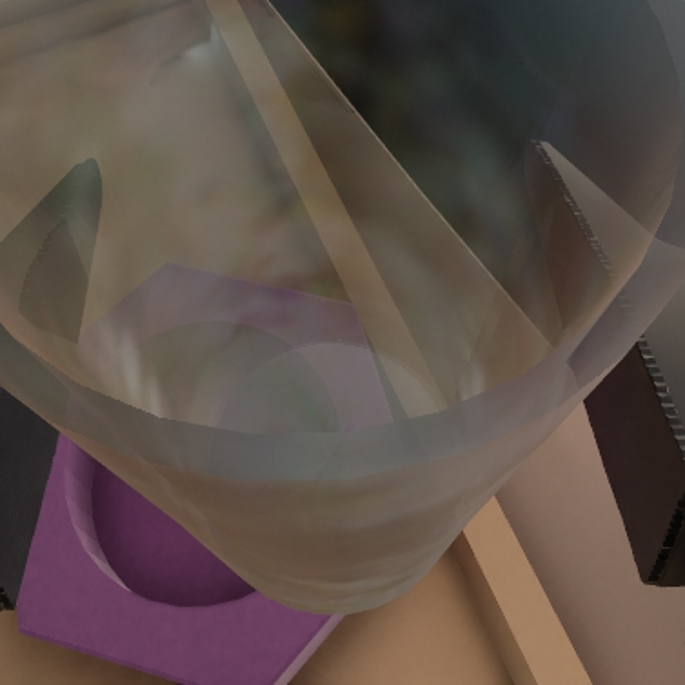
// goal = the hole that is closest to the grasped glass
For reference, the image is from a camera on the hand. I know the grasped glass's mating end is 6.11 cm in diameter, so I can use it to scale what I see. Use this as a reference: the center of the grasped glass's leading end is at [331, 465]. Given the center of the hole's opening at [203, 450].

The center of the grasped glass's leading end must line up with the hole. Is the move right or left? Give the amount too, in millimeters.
left, 27.2 mm

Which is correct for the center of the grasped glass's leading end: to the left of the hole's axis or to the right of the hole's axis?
right

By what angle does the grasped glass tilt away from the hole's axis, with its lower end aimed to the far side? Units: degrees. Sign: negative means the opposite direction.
1

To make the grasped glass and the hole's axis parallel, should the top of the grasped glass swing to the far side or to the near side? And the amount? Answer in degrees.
far side, 1°

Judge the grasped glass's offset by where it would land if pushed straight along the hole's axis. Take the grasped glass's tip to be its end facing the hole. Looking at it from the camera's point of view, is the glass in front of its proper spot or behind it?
front

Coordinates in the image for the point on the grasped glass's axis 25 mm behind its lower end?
[328, 434]

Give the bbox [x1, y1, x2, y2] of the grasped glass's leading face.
[200, 340, 463, 615]

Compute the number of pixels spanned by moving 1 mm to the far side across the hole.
4.3

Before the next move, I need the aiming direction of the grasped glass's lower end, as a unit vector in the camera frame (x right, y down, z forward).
[0.04, 0.56, 0.83]

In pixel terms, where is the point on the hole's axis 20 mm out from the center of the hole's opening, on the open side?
[191, 424]

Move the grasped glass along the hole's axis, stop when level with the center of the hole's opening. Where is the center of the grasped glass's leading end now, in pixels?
[331, 469]

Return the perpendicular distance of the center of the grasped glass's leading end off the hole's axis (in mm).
30.1 mm

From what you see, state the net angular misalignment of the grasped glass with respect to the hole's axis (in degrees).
1°
